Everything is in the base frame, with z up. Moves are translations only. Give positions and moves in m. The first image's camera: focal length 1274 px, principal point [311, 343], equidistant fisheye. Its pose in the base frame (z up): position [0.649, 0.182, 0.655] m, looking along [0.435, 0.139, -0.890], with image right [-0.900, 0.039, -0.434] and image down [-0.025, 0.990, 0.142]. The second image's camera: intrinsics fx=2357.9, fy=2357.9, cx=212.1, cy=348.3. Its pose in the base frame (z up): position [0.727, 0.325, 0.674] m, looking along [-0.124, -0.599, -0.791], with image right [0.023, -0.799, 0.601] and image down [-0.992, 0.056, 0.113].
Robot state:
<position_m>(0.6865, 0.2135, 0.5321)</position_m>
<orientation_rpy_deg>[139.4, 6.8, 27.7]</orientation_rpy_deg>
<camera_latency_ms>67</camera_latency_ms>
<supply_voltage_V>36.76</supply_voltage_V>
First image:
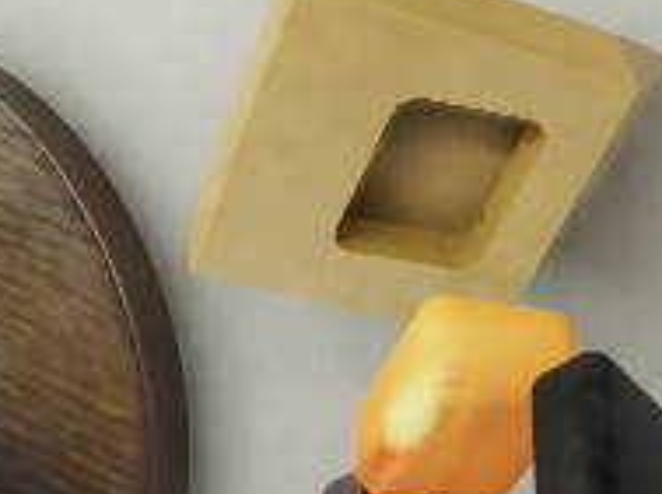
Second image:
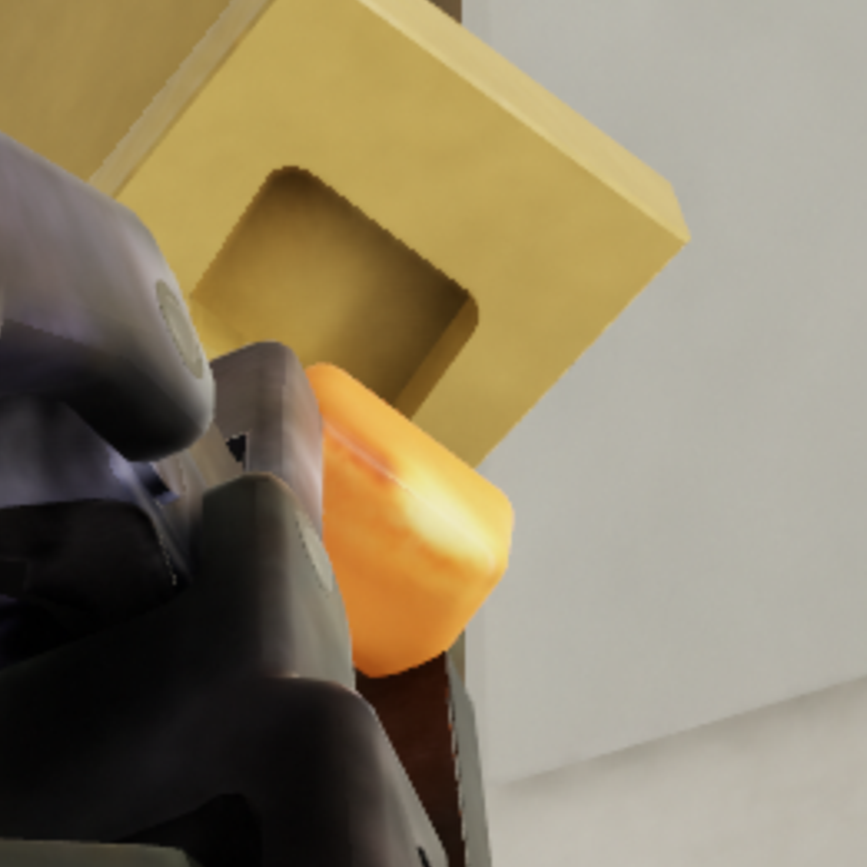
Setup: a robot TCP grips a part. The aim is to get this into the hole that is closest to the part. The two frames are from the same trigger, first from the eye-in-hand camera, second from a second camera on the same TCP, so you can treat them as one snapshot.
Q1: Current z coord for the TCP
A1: 0.5321 m

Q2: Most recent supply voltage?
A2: 36.76 V
